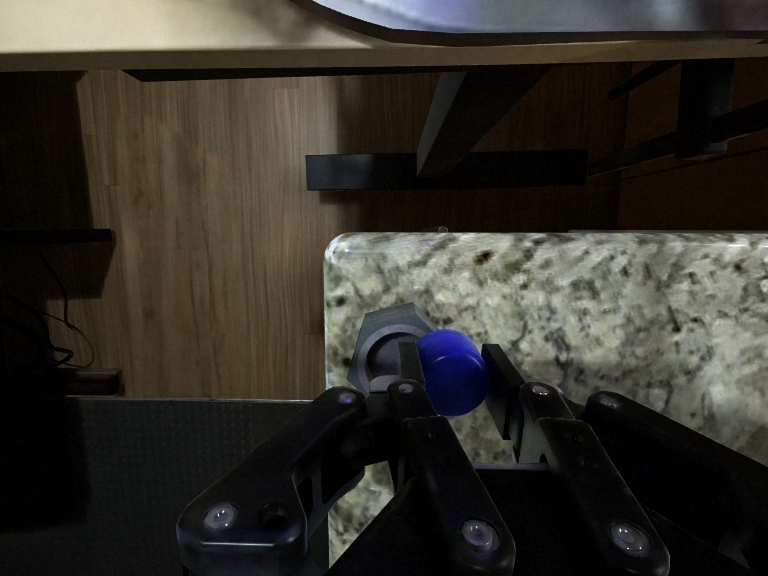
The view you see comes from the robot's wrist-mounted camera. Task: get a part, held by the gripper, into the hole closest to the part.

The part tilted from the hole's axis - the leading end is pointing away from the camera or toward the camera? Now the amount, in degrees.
Toward, 7 deg
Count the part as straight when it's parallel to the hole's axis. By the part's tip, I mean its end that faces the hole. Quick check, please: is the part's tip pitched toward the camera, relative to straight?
Yes
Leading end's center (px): (444, 361)
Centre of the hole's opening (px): (400, 366)
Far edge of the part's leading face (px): (450, 391)
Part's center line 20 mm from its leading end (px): (452, 383)
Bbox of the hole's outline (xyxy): [364, 332, 435, 400]
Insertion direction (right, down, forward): [0.02, -0.15, 0.99]
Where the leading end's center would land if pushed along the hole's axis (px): (443, 358)
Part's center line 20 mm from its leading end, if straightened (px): (450, 378)
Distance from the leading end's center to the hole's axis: 19.6 mm
